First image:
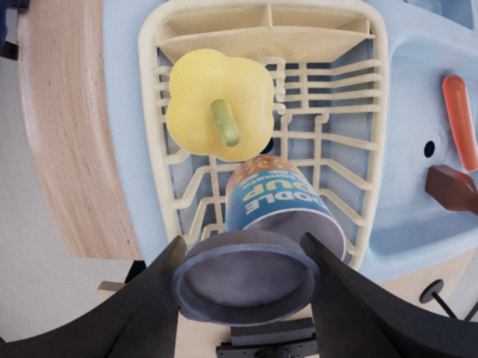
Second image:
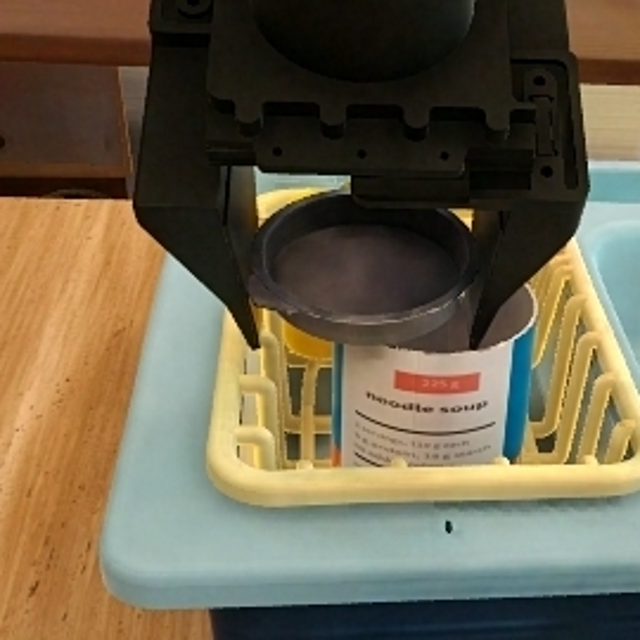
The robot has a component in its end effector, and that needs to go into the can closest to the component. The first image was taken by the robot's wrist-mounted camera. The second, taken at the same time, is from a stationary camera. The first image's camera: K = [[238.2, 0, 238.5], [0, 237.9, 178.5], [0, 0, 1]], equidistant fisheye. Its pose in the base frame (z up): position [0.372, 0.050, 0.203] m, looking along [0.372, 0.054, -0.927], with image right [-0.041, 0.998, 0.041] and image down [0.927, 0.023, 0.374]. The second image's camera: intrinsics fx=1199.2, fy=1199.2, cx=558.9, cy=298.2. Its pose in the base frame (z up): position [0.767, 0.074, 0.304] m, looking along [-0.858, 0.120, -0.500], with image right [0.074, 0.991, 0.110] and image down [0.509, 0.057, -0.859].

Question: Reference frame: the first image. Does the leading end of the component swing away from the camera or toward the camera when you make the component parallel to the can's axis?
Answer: away

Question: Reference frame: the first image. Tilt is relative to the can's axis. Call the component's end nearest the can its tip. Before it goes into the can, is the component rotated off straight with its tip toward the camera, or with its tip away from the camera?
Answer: It's rotated with its tip toward the camera.

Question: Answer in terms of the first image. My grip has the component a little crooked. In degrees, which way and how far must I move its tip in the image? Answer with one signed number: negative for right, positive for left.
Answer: 3°
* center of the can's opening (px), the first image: (288, 262)
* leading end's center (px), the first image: (245, 275)
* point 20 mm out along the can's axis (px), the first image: (297, 291)
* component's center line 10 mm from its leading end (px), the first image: (246, 292)
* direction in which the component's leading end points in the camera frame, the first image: [-0.03, -0.50, 0.87]
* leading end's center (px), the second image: (366, 281)
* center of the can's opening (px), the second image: (437, 299)
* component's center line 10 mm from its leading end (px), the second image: (367, 254)
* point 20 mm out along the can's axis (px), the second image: (441, 242)
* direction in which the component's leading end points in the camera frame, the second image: [-0.11, 0.78, 0.61]
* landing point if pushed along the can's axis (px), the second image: (366, 299)
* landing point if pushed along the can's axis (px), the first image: (244, 266)
